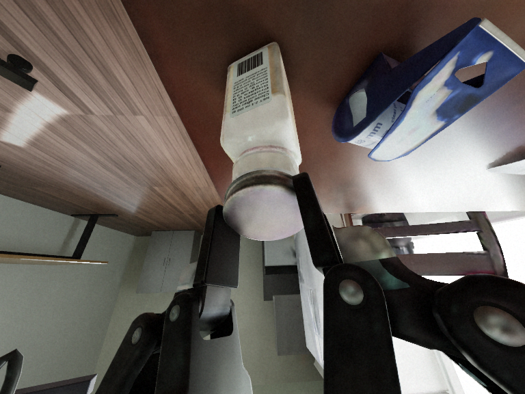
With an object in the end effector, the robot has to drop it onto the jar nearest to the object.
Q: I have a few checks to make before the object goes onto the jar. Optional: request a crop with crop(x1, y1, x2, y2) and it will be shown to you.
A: crop(180, 110, 320, 250)
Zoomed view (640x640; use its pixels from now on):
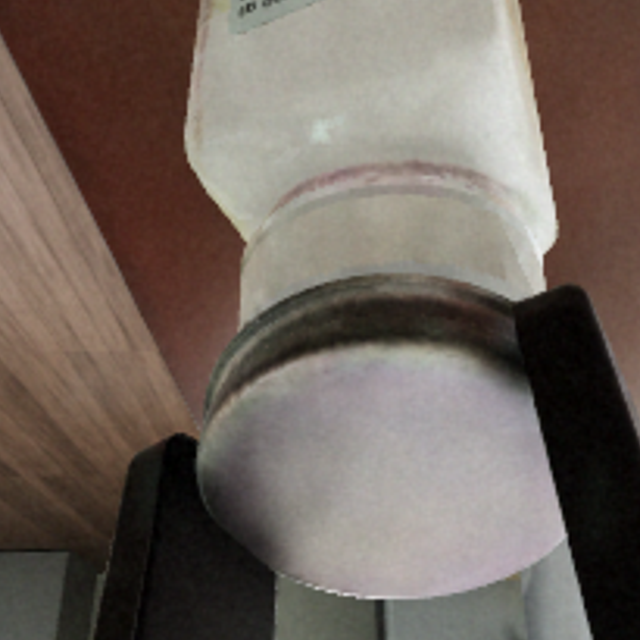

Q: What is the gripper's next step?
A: Tilt the object's rear end 2° right and 20° away from the camera, pivoting on its leading end. Then push it straight on.
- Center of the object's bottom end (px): (394, 427)
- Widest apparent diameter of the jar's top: 311 px
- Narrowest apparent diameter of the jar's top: 155 px
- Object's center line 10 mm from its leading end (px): (393, 494)
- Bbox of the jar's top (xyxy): [238, 262, 549, 417]
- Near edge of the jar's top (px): (389, 261)
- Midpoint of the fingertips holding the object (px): (370, 402)
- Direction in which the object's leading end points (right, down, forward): [0.03, -0.70, 0.71]
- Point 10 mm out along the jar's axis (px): (397, 428)
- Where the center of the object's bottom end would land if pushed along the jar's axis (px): (391, 354)
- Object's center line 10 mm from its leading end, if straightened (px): (398, 509)
